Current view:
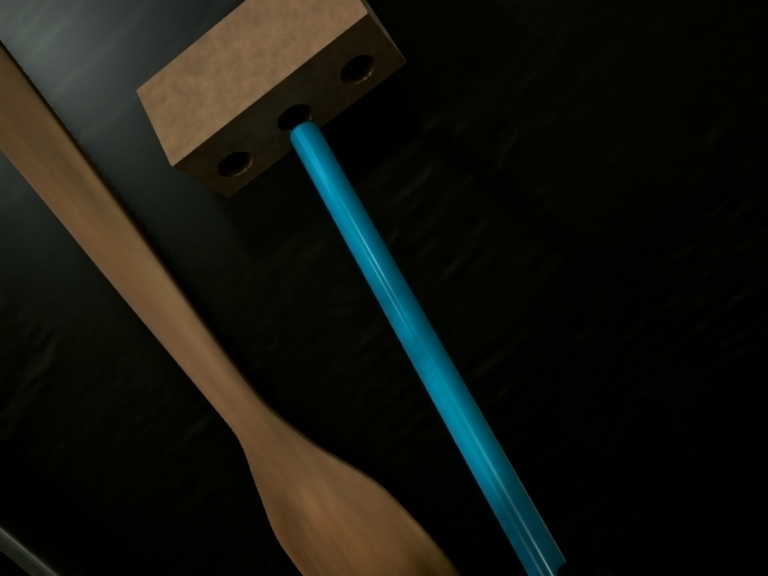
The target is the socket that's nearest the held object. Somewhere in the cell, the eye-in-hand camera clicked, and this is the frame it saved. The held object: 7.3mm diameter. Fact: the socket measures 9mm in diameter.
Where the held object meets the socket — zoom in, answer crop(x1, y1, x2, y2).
crop(240, 80, 380, 220)
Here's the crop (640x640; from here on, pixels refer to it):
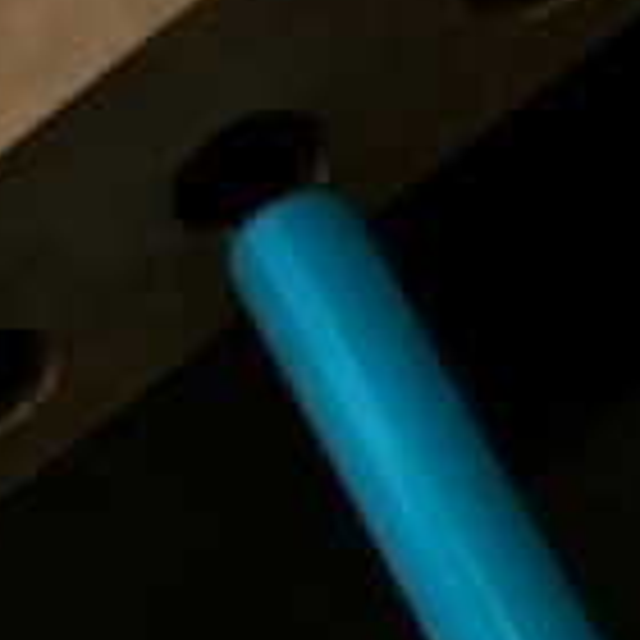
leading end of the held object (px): [286, 231]
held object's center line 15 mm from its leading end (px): [407, 449]
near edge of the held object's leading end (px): [265, 194]
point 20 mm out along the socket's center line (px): [417, 466]
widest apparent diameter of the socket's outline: 176 px
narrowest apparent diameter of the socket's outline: 107 px

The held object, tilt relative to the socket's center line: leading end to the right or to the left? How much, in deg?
0°
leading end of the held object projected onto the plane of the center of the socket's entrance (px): [269, 202]
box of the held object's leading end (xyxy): [221, 181, 350, 280]
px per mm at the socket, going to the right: 19.5
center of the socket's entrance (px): [253, 174]

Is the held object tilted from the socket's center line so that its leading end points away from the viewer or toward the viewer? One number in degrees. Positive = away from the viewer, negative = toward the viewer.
0

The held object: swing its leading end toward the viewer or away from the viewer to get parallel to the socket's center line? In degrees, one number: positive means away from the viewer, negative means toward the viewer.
0
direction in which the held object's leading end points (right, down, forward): [-0.45, -0.80, 0.40]

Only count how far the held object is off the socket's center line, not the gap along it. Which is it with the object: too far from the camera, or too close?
Too far from the camera, 2.7 mm.

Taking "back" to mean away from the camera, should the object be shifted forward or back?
forward
